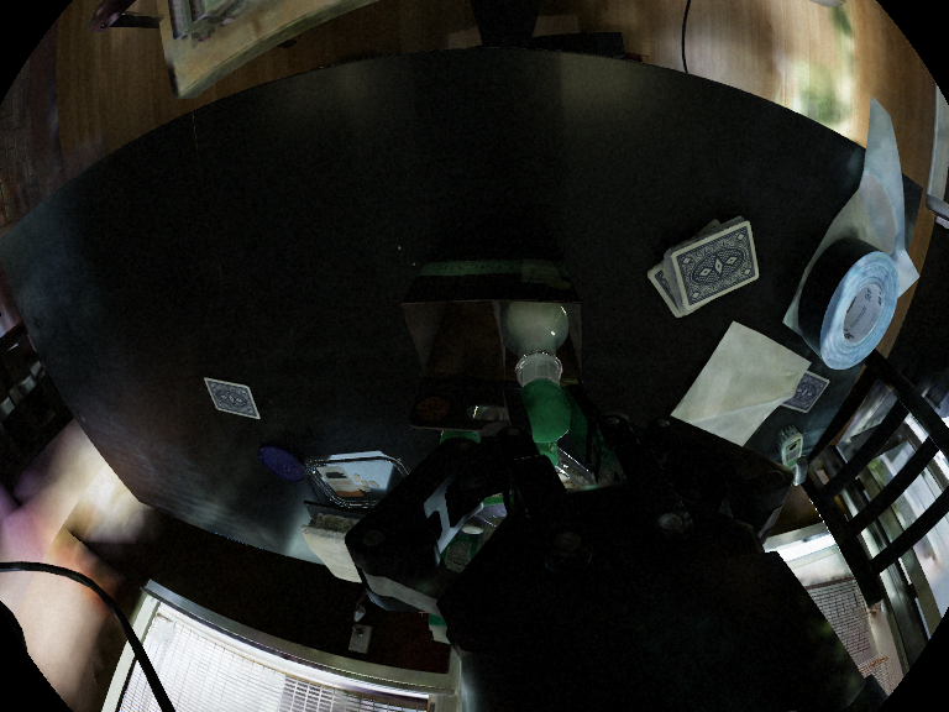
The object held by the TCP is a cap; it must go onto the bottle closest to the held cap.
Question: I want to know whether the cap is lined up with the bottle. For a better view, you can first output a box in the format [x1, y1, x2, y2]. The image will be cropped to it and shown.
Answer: [460, 340, 590, 470]
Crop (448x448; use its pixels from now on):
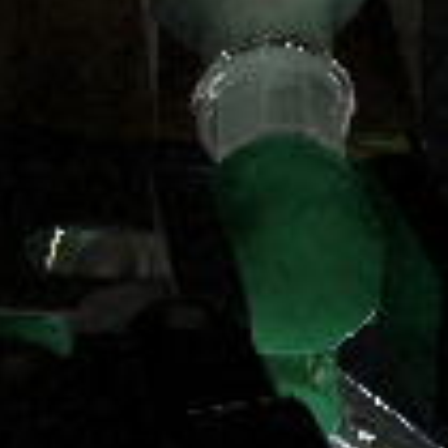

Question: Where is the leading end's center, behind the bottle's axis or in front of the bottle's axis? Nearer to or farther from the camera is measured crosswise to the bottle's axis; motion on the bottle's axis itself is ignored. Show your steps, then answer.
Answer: Leading end at (277, 211), bottle at (280, 175)
Gap along the axis ≈ 12.6 mm
Pushed straight on, it lands at (272, 155)
Its miss has a component of 20.1 px toward the viewer
Scale that way ≈ 5.08 px/mm
Offset = 20.1 / 5.08 = 4.0 mm
Answer: in front

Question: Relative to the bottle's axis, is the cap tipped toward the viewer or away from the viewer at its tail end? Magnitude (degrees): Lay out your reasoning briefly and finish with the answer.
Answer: If it were straight, the cap would be seen about 42° from end-on
It's seen about 35° from end-on
Its tail end leans 42 - 35 = 7° toward the viewer, so its leading end points away from the viewer
Answer: toward, 7°

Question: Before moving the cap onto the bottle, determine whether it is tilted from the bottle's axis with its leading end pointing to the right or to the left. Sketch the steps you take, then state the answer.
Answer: Leading end at (277, 211)
10 mm back along its center line: (290, 250)
If it were straight, that would be at (281, 259)
The difference has a component of 9.3 px to the right
At about 7.29 px/mm, that's 9.3 / 7.29 = 1.3 mm
Its tail end leans asin(1.3 / 10) = 7° that way, so its leading end points to the left
Answer: left
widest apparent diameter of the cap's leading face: 174 px
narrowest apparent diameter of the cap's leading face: 142 px
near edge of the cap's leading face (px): (268, 136)
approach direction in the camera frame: [0.08, -0.57, 0.82]
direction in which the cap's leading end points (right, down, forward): [-0.03, -0.43, 0.90]
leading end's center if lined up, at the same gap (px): (285, 230)
